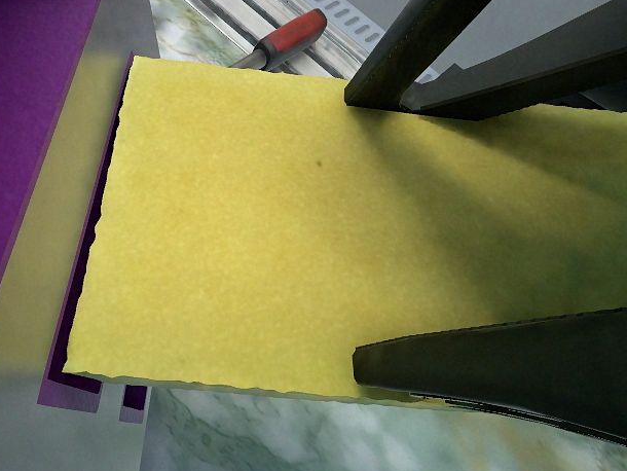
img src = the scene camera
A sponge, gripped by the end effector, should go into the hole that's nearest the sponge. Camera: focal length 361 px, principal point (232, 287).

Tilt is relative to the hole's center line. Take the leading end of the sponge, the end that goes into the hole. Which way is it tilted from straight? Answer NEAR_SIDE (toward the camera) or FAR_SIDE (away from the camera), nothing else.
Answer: NEAR_SIDE
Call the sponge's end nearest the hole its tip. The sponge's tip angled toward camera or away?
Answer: toward
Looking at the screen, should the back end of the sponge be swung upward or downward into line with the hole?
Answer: upward
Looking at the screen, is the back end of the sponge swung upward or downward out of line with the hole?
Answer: downward
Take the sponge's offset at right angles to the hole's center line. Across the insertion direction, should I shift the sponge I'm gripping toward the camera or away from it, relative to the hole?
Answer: I should shift it away from the camera.
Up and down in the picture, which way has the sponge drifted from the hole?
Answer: Up
